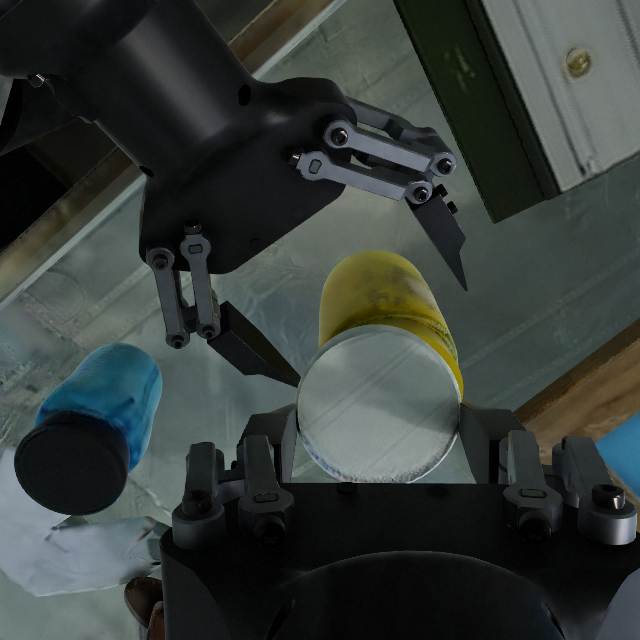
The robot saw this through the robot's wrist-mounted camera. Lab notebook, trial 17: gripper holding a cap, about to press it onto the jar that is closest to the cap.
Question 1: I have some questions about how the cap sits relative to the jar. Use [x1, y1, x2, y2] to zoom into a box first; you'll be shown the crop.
[230, 230, 530, 530]
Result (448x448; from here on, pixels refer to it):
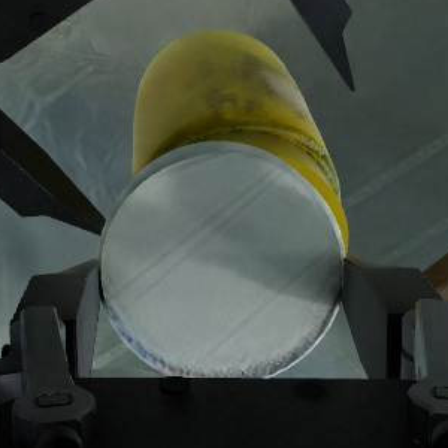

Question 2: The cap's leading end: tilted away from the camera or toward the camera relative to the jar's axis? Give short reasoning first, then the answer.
If it were straight, the cap would be seen about 31° from end-on
It's seen about 18° from end-on
Its tail end leans 31 - 18 = 13° toward the camera, so its leading end points away from the camera
Answer: away

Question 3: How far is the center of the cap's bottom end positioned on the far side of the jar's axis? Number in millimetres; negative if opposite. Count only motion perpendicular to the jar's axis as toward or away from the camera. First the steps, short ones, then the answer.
Leading end at (217, 251), jar at (244, 245)
Gap along the axis ≈ 7.1 mm
Pushed straight on, it lands at (215, 237)
Its miss has a component of 11.8 px toward the camera
Scale that way ≈ 3.36 px/mm
Offset = 11.8 / 3.36 = 3.5 mm
Answer: -3.5
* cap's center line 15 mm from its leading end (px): (220, 271)
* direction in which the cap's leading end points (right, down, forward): [0.05, -0.18, 0.98]
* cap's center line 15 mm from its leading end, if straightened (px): (222, 284)
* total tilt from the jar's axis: 13°
